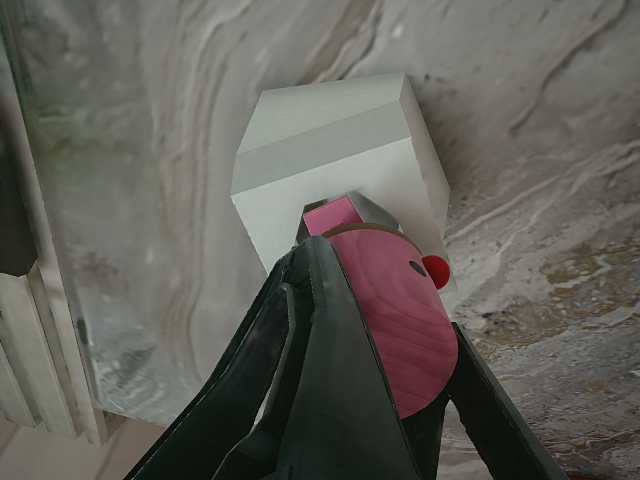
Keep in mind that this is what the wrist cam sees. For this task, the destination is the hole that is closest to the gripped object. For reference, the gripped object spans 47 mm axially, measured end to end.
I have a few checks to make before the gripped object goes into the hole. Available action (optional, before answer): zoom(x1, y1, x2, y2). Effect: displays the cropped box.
zoom(240, 100, 520, 380)
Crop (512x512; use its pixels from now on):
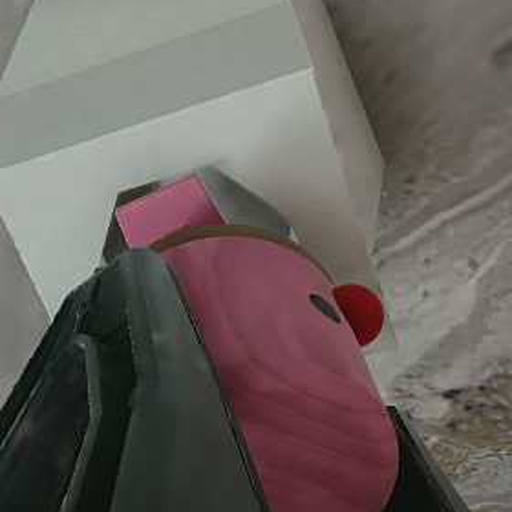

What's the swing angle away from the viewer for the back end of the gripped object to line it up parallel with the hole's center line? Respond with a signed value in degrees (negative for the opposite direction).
1

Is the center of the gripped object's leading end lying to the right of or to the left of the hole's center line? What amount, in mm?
0 mm

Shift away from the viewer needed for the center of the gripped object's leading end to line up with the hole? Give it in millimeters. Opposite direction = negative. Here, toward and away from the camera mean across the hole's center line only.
3

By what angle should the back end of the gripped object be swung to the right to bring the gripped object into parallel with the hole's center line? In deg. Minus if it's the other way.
-4

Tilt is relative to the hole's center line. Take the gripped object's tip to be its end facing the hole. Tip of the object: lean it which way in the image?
Right

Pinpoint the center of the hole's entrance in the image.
[200, 271]

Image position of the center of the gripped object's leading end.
[197, 268]

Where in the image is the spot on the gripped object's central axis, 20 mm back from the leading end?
[219, 351]

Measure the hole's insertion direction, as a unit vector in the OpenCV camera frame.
[-0.04, -0.54, 0.84]

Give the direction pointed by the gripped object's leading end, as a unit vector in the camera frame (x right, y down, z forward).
[-0.10, -0.52, 0.85]

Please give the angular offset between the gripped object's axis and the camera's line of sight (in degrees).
33

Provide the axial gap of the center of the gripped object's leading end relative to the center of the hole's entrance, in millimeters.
4

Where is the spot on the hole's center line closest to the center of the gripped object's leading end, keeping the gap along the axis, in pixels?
[202, 286]

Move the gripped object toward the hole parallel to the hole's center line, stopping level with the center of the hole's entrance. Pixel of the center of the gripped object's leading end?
[195, 253]
